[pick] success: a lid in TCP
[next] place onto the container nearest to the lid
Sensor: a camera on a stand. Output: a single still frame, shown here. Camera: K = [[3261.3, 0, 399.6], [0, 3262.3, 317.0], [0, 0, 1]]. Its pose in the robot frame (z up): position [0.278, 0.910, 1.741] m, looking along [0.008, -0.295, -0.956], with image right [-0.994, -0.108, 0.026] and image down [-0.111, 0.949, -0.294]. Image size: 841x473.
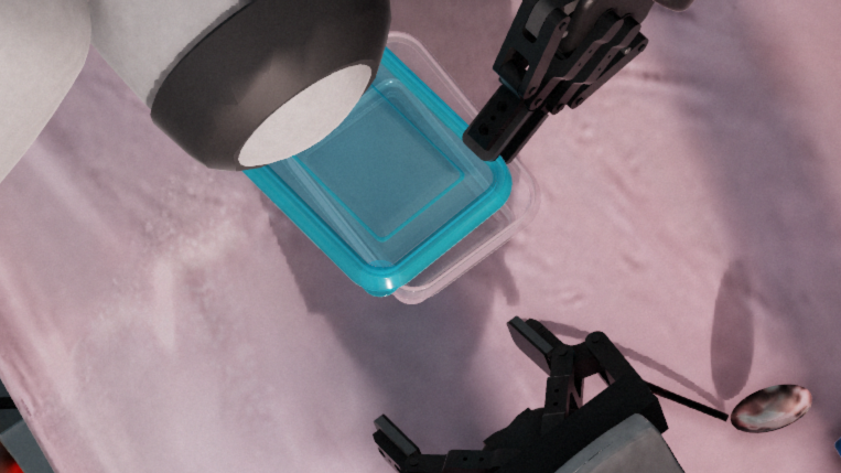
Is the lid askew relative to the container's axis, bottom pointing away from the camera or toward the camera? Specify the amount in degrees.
toward, 9.4°
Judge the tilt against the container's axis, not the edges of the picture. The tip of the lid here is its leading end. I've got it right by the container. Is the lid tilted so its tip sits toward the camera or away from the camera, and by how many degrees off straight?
Tip toward the camera, 9.4°
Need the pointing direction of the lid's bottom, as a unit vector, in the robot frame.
[-0.04, 0.16, -0.99]
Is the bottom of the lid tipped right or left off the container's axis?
right
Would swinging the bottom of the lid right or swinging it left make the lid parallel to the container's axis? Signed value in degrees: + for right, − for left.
-1.5
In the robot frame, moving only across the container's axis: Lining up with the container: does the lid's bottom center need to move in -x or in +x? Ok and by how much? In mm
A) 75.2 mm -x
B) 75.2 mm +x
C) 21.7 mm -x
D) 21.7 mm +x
C
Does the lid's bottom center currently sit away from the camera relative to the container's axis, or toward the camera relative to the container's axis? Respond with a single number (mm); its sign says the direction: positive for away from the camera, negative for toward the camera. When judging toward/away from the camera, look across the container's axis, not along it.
-6.4
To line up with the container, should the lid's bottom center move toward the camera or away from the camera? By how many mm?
away, 6.4 mm
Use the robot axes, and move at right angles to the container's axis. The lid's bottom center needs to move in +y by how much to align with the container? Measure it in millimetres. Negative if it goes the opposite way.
-7.5
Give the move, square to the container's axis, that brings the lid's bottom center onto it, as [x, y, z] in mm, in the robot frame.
[-21.7, -7.5, 0.0]
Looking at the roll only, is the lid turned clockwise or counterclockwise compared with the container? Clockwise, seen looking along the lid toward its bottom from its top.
counterclockwise
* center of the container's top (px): (404, 159)
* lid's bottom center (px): (364, 157)
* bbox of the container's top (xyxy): [258, 17, 551, 304]
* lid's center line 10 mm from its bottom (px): (364, 148)
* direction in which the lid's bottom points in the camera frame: [-0.01, 0.45, 0.89]
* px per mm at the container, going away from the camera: 1.7
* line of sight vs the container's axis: 19.9°
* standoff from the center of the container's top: 16.0 mm
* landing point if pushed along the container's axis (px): (363, 167)
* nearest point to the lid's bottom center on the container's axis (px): (405, 149)
